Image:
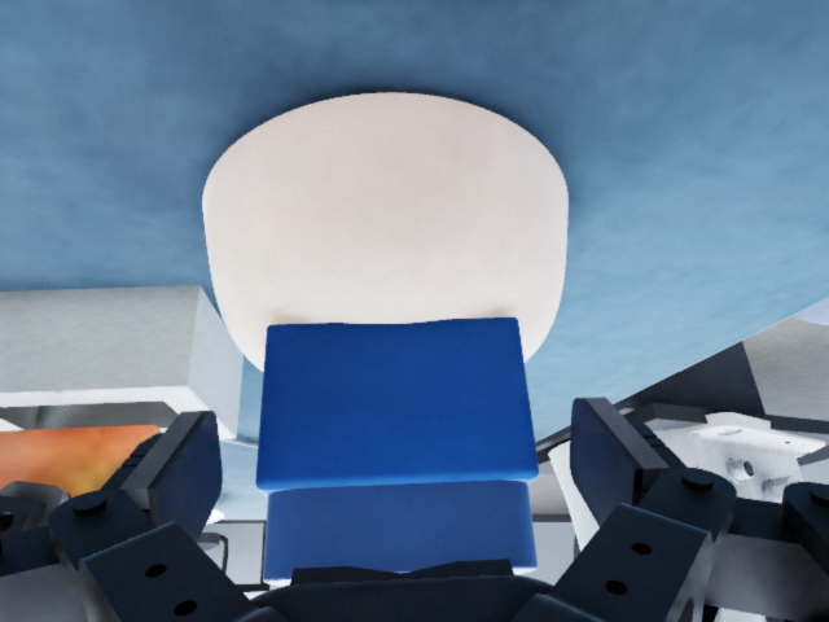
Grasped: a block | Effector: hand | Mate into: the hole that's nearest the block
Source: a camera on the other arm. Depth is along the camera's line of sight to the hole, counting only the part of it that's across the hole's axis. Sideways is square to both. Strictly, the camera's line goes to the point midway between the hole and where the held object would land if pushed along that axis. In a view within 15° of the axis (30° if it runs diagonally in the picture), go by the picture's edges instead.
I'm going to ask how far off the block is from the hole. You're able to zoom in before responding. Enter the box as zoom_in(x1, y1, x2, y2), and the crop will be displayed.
zoom_in(0, 272, 350, 622)
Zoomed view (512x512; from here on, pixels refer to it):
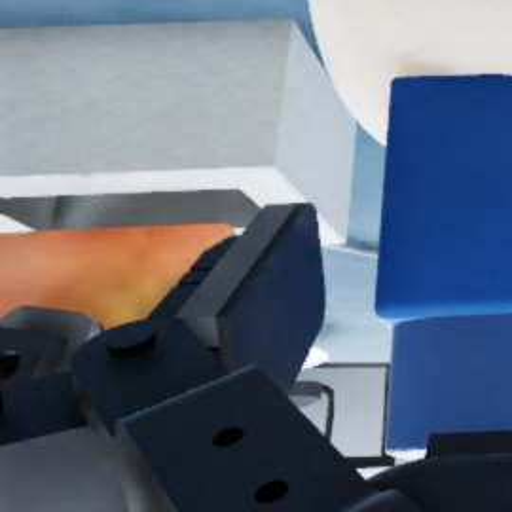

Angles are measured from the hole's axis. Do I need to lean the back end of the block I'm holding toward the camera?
No.

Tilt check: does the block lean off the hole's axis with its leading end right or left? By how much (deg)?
right, 3.2°

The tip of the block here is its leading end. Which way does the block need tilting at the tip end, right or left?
Left

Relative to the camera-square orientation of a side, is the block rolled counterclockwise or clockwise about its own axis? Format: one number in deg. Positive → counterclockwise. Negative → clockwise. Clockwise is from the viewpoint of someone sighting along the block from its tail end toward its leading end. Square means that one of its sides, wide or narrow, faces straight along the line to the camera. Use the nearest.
29.1

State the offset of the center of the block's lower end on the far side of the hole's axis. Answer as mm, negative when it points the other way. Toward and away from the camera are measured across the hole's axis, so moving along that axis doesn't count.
0.5

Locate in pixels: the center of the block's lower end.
(132, 250)

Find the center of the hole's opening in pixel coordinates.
(137, 213)

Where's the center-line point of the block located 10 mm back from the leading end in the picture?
(122, 286)

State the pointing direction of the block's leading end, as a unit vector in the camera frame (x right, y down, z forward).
[-0.04, -0.84, 0.54]

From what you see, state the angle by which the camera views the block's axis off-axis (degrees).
70.9°

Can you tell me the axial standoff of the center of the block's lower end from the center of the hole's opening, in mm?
9.7 mm

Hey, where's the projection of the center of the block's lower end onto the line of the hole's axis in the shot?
(130, 249)

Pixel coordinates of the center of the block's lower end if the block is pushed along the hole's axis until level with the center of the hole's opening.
(138, 214)
